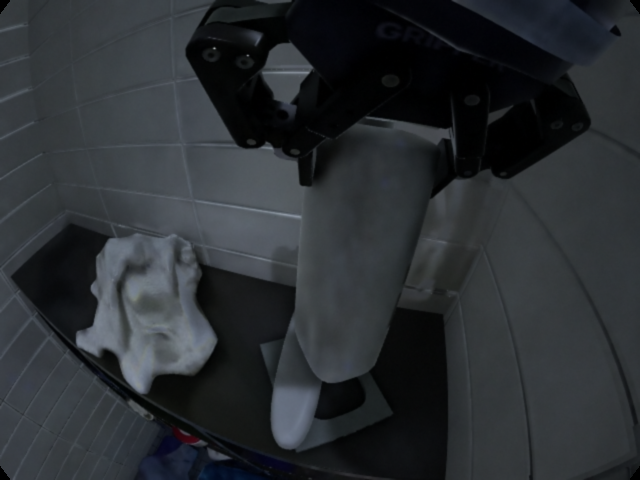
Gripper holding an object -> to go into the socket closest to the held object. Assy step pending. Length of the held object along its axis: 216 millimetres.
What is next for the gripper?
Swing the object's top 9° closer to the camera, pivoting on its leading end. Shift the object 1 mm left and 16 mm closer to the camera. Then push it straight in.

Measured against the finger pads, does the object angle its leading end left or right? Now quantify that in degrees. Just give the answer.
left, 1°
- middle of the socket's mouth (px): (326, 378)
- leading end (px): (332, 346)
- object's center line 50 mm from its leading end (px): (340, 306)
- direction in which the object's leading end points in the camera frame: [-0.09, 0.88, 0.46]
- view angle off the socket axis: 25°
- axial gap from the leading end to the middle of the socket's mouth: 36 mm
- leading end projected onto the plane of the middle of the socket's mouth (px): (329, 364)
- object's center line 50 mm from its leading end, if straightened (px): (337, 313)
